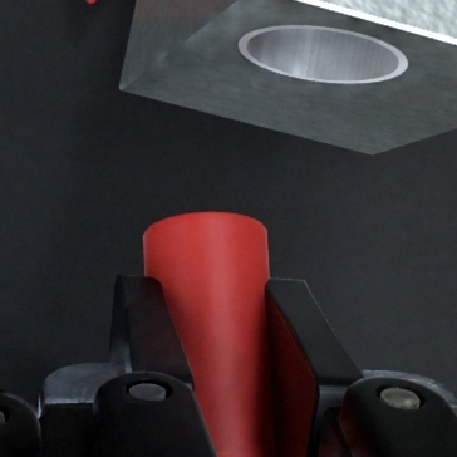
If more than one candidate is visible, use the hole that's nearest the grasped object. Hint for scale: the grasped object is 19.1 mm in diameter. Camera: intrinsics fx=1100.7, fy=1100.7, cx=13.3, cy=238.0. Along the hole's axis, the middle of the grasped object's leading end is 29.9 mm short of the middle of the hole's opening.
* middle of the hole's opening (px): [321, 56]
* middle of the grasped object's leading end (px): [204, 232]
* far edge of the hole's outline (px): [314, 78]
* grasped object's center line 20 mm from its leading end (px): [210, 356]
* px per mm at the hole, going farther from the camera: 2.2
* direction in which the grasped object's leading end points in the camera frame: [0.02, -0.94, 0.33]
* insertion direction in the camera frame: [0.20, -0.97, 0.12]

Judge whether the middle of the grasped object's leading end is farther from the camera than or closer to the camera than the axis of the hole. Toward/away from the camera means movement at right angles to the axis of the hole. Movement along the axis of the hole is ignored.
farther

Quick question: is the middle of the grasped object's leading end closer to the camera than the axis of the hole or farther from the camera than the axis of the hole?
farther

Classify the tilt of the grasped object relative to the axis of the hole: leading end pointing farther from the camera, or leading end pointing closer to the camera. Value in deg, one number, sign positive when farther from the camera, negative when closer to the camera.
10

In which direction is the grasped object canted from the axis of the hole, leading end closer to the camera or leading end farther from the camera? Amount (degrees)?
10° farther
